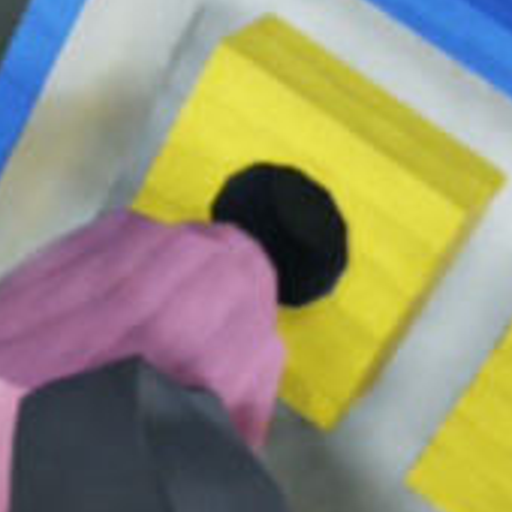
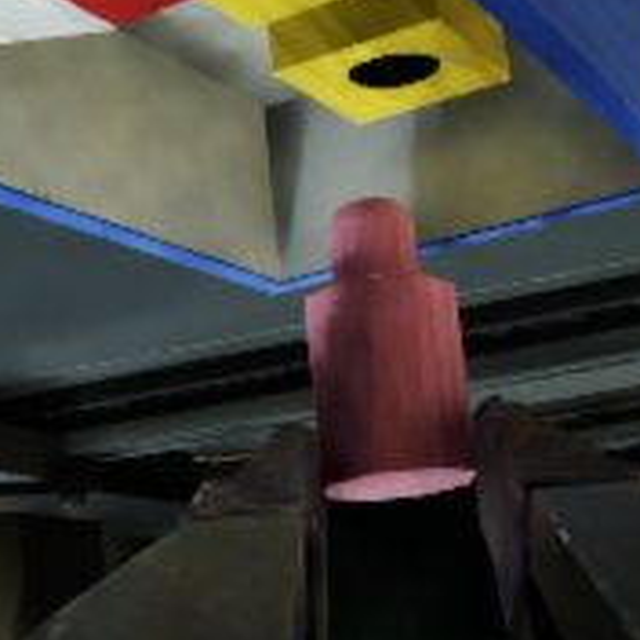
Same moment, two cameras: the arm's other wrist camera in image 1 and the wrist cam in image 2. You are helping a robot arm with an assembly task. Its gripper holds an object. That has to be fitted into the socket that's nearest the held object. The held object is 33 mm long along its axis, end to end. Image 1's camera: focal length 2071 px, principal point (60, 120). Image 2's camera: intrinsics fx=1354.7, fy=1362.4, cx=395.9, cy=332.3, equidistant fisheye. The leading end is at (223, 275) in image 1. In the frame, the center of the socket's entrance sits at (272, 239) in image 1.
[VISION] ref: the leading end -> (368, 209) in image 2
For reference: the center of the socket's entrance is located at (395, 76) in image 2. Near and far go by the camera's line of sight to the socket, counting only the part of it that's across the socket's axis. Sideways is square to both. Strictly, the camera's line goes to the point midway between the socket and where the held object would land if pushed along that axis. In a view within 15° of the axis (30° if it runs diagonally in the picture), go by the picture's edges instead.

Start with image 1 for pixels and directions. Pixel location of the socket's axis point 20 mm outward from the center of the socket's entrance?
(145, 337)
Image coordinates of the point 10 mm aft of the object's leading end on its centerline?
(158, 336)
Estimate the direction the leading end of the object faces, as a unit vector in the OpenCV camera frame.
[0.47, -0.32, 0.82]
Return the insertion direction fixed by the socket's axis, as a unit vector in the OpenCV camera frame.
[0.50, -0.28, 0.82]
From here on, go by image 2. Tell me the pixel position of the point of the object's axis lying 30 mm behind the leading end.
(397, 459)
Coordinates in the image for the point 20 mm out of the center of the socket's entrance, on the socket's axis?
(416, 233)
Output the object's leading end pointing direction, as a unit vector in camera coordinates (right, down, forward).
[-0.11, -0.96, 0.27]
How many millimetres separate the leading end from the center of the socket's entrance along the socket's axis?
16.1 mm
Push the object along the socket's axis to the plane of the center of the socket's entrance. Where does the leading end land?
(352, 84)
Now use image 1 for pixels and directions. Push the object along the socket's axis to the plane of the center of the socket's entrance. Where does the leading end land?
(320, 200)
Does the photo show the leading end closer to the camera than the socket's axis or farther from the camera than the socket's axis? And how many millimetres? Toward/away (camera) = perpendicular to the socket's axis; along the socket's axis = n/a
Closer, 5.3 mm
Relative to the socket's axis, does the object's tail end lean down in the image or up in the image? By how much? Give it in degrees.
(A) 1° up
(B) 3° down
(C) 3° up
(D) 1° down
B
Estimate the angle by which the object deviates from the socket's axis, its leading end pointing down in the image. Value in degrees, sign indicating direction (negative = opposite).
-3
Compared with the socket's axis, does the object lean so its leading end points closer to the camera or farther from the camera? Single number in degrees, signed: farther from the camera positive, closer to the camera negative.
0
